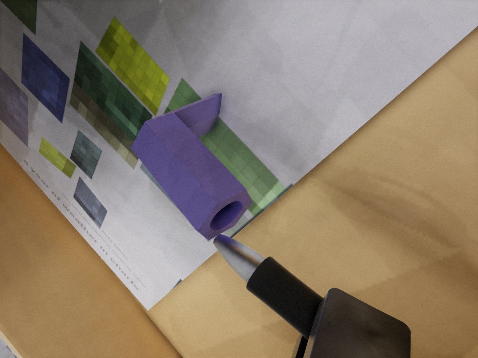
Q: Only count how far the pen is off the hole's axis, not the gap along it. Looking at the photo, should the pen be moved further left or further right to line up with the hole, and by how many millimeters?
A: Further right, 6.9 mm
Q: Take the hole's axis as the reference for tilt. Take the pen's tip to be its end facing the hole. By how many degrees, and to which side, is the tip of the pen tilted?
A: 11° to the left
